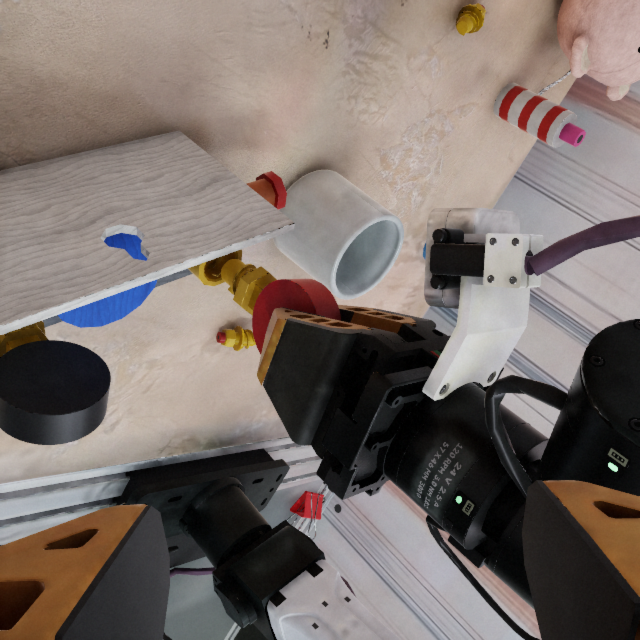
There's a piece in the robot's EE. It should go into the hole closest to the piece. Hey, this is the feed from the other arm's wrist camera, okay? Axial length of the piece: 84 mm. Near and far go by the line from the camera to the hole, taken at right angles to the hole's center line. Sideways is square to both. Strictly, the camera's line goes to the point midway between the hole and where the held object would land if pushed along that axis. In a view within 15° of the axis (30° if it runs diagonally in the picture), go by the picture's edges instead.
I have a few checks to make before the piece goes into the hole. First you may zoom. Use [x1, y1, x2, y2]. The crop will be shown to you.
[160, 230, 270, 340]
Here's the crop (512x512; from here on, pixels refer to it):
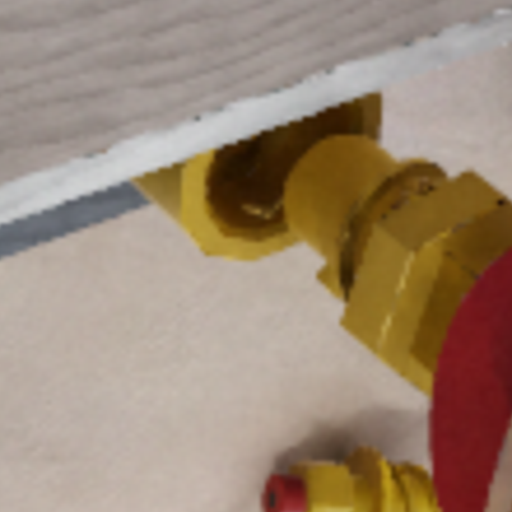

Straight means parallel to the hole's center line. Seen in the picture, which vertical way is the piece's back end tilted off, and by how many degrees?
Up, 2°

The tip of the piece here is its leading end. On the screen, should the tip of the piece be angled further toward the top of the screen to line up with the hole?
Yes

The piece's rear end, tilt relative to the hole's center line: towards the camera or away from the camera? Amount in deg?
Towards, 3°

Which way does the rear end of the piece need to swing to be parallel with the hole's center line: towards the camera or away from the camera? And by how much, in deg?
Away, 3°

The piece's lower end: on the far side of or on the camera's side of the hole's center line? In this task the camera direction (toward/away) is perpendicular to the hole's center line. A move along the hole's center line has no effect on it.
Far side

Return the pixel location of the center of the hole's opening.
(284, 160)

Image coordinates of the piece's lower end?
(326, 181)

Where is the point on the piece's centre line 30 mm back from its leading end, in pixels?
(475, 305)

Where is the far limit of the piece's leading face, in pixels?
(355, 207)

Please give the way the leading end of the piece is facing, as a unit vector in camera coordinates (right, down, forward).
[-0.65, -0.53, 0.54]

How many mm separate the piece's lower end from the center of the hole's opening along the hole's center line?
1 mm

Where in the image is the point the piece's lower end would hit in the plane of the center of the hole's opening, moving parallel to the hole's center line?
(323, 177)

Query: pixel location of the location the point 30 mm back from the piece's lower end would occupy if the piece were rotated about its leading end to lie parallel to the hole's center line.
(474, 317)

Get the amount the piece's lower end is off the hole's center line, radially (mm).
8 mm
